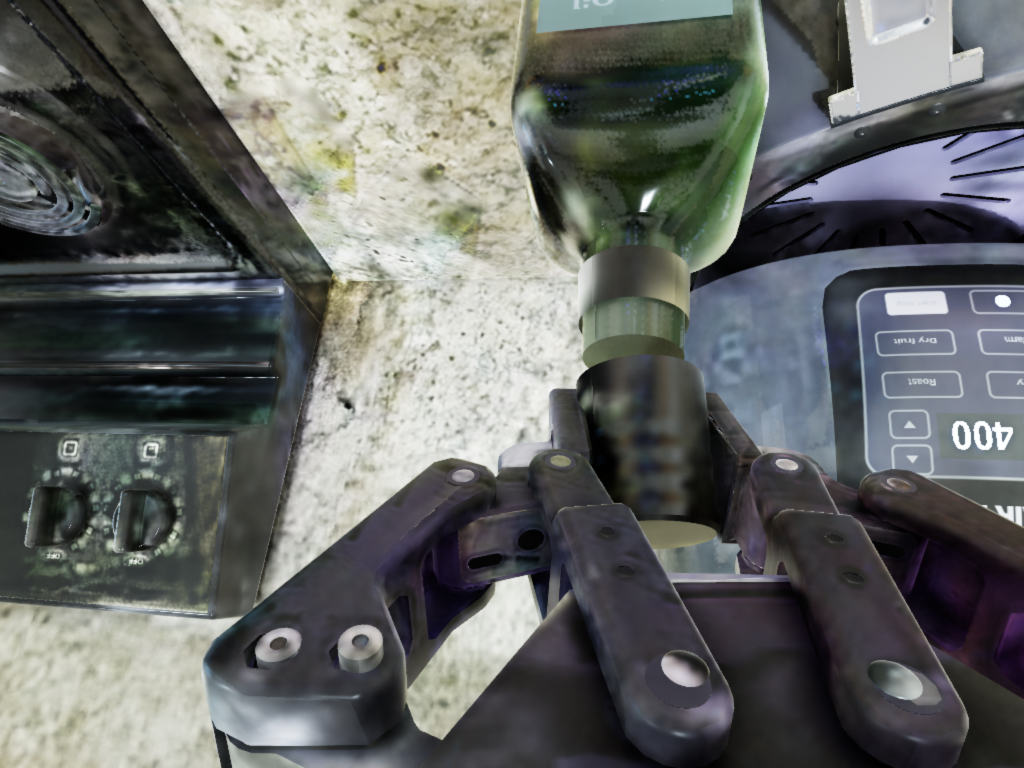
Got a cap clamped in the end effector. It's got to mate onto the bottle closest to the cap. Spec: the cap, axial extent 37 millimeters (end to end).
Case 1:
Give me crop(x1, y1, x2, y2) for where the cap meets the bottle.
crop(420, 180, 890, 650)
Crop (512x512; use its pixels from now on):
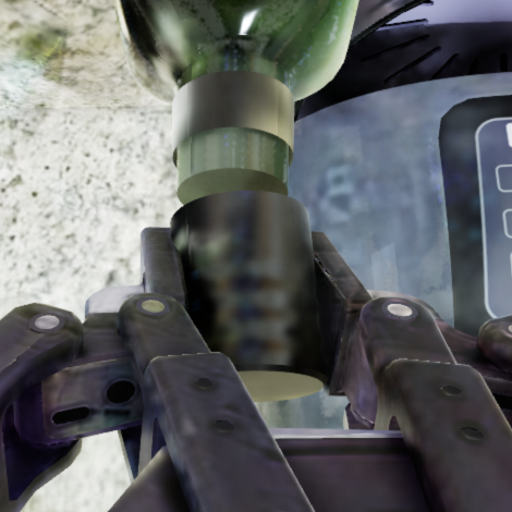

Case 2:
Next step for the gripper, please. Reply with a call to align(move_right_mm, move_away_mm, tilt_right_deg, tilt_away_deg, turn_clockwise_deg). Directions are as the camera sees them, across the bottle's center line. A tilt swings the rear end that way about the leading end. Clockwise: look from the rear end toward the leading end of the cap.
align(-1.6, 13.0, -4, 1, 0)

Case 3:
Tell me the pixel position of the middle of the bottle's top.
(231, 194)

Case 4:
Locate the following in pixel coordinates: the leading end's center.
(238, 222)

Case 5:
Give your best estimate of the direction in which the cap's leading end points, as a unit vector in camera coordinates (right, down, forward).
[0.02, -0.90, 0.43]

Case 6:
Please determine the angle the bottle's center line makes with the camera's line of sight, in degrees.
63°

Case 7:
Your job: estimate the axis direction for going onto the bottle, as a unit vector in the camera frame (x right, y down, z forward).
[0.08, -0.91, 0.41]

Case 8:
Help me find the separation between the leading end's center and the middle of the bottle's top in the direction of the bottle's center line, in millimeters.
14 mm

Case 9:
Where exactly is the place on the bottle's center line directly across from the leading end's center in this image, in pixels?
(231, 244)

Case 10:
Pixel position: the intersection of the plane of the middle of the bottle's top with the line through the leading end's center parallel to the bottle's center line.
(238, 169)

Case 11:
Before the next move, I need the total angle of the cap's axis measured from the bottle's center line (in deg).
4°
